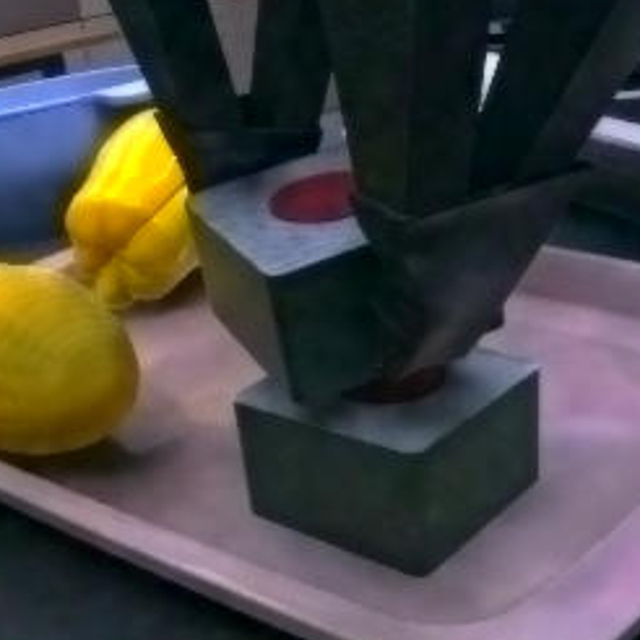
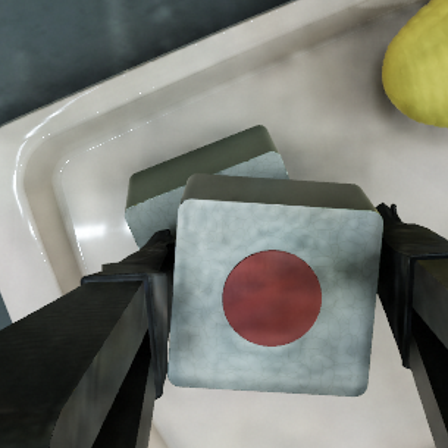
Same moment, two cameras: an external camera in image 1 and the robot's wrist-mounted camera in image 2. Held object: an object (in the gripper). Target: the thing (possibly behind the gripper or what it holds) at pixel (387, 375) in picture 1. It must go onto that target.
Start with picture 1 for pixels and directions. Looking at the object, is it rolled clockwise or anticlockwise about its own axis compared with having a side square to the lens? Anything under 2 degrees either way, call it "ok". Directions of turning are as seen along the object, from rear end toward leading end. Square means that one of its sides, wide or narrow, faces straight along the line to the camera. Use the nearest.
anticlockwise

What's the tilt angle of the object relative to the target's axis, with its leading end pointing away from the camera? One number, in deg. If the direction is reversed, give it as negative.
9

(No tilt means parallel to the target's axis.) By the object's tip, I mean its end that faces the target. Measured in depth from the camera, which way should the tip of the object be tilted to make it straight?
Toward the camera

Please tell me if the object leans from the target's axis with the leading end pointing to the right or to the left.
right

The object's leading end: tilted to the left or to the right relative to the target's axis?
right

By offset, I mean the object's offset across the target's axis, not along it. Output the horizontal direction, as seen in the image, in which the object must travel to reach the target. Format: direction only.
right

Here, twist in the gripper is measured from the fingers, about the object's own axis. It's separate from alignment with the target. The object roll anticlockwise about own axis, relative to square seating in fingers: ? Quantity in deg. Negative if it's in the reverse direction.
-7

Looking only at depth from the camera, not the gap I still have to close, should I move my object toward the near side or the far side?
Toward the near side.

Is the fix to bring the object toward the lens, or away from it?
Toward the lens, 6.4 mm.

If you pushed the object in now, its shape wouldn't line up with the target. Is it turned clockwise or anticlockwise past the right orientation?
It's turned clockwise past it.
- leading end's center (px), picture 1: [351, 318]
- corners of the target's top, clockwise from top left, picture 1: [224, 395], [366, 318], [546, 358], [415, 452]
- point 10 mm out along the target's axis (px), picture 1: [382, 316]
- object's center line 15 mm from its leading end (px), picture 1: [337, 234]
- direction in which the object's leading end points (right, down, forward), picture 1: [0.15, 0.72, 0.68]
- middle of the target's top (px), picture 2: [229, 250]
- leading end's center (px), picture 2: [269, 259]
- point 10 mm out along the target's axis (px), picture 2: [233, 271]
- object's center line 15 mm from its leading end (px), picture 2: [272, 286]
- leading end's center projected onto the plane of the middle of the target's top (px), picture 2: [264, 243]
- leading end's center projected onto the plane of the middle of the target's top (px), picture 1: [355, 361]
